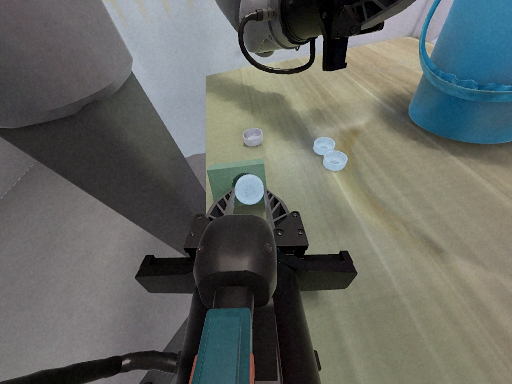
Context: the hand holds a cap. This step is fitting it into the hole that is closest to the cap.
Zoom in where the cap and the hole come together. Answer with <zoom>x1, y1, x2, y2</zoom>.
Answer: <zoom>190, 140, 290, 240</zoom>
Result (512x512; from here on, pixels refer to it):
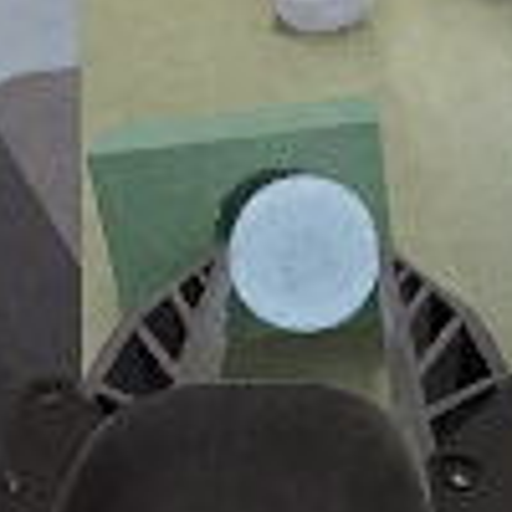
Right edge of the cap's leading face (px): (376, 252)

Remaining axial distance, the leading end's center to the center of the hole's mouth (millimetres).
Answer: Can't tell exactly from this far: probably 0 to 9 mm. A closer look would settle it.
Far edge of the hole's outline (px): (279, 302)
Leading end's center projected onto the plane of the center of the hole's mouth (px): (305, 238)
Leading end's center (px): (305, 246)

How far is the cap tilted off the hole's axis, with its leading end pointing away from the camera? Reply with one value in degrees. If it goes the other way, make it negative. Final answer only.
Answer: 4

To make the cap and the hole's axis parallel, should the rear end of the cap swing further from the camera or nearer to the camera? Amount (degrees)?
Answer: 4 deg further
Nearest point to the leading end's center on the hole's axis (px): (283, 245)
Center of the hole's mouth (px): (284, 237)
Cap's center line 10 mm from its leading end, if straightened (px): (304, 262)
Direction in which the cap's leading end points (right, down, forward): [0.00, -0.31, 0.95]
